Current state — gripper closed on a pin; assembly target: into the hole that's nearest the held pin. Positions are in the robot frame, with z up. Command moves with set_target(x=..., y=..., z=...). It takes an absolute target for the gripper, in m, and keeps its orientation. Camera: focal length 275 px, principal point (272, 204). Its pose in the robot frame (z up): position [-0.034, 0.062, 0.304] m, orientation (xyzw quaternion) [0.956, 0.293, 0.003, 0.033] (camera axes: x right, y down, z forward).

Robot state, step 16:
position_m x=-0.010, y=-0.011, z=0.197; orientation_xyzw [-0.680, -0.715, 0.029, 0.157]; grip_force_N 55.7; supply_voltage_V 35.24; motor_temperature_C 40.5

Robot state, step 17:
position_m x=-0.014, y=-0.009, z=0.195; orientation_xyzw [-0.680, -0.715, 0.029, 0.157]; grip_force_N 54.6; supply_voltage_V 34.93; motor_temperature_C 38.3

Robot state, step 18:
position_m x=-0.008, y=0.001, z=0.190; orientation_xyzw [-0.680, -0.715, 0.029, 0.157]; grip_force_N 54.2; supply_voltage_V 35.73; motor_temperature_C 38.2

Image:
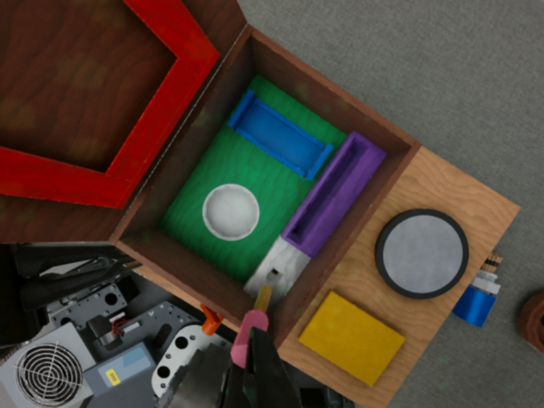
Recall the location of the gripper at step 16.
x=-0.010, y=-0.011, z=0.197
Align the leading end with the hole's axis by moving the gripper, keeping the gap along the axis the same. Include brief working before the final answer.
Now at x=-0.008, y=0.001, z=0.190
Move by x=0.004, y=0.002, z=0.000
x: -0.008 + 0.004 = -0.004
y: 0.001 + 0.002 = 0.003
z: 0.190 + 0.000 = 0.190
=> set_target(x=-0.004, y=0.003, z=0.190)
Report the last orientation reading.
[-0.680, -0.715, 0.029, 0.157]
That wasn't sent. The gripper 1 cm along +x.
set_target(x=0.002, y=0.001, z=0.190)
